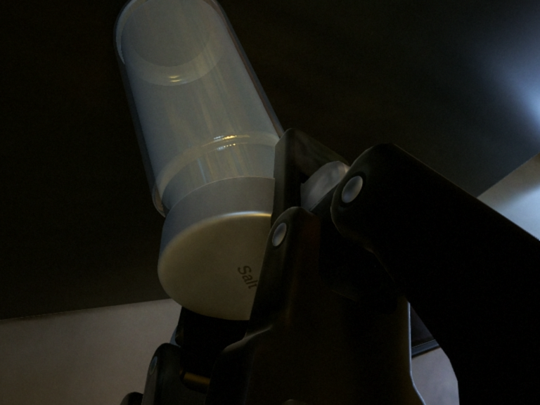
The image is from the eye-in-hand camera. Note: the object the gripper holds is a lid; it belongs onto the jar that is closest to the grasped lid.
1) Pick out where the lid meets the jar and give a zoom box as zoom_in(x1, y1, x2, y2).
zoom_in(150, 40, 420, 310)
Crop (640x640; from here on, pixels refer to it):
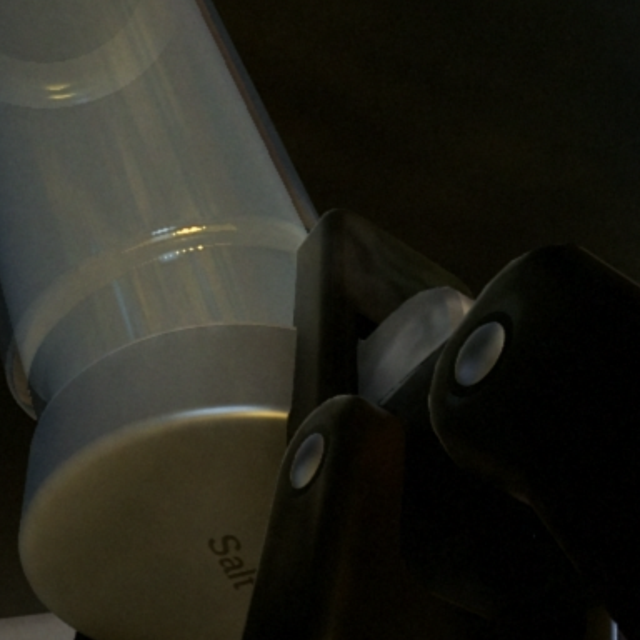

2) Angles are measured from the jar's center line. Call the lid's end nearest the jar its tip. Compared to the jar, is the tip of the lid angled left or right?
Right.

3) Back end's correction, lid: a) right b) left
a

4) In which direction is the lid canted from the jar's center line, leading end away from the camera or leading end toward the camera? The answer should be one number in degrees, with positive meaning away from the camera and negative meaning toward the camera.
17

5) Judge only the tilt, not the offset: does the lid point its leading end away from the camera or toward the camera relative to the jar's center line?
away
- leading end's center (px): [228, 465]
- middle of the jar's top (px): [188, 354]
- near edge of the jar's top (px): [151, 252]
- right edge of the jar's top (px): [347, 296]
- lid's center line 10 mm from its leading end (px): [233, 536]
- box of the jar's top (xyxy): [16, 236, 346, 447]
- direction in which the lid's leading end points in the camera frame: [-0.09, -0.70, 0.71]
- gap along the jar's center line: 16.2 mm
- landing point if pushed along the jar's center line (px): [187, 353]
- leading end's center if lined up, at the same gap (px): [230, 466]
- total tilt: 21°
